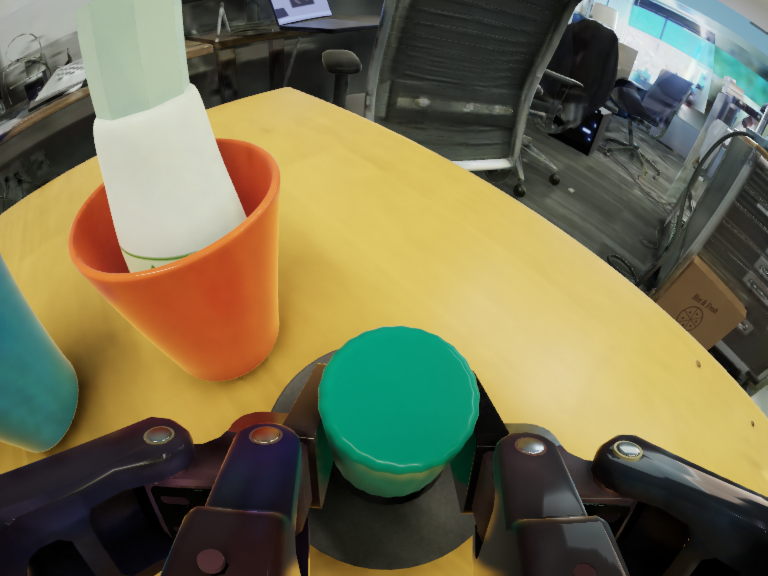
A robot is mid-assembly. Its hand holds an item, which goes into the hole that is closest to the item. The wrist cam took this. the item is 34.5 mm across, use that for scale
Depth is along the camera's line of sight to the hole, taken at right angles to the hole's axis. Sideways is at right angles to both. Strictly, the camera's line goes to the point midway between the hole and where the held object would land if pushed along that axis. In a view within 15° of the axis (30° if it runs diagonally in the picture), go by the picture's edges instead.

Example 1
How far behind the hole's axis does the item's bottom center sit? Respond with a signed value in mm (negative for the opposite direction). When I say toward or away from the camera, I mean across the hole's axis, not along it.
+0.3
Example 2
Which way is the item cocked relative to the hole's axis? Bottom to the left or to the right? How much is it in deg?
Right, 3°
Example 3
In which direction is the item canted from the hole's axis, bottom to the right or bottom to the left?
Right
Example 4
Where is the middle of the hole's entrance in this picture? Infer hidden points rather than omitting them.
(388, 446)
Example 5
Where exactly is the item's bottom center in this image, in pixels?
(389, 441)
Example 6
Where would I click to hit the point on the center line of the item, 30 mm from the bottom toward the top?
(397, 405)
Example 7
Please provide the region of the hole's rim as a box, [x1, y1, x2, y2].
[327, 392, 447, 505]
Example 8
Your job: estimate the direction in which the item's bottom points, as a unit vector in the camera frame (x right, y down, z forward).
[-0.04, 0.66, 0.75]
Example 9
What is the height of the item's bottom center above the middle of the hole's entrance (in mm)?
4.5 mm
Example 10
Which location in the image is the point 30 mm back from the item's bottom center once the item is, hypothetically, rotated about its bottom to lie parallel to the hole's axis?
(405, 407)
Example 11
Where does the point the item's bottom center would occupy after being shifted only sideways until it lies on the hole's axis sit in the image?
(390, 442)
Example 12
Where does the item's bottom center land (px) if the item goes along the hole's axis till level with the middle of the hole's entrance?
(387, 445)
